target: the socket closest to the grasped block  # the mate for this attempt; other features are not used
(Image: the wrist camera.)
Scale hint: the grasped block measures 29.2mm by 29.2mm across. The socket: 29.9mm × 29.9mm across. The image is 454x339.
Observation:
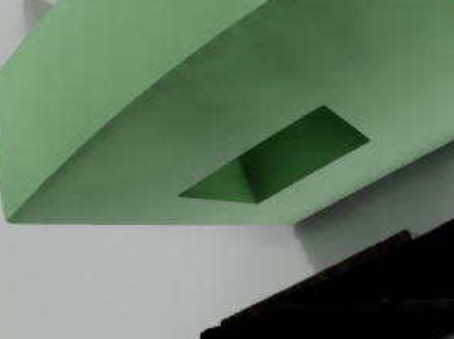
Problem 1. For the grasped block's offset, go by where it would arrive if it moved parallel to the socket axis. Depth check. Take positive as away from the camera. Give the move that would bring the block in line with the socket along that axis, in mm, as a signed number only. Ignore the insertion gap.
+9
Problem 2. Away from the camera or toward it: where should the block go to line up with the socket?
Away from it
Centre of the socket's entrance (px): (283, 164)
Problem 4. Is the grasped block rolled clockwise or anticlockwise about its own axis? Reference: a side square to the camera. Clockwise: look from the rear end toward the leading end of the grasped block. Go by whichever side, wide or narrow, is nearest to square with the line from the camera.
Anticlockwise
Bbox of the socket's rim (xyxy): [176, 104, 371, 204]
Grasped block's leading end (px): (332, 271)
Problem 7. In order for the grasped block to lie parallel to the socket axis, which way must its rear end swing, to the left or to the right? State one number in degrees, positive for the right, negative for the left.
-1
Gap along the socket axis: 2.3 cm
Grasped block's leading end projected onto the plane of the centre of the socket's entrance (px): (277, 150)
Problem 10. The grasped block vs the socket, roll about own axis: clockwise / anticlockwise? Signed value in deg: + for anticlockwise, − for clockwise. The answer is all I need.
-5
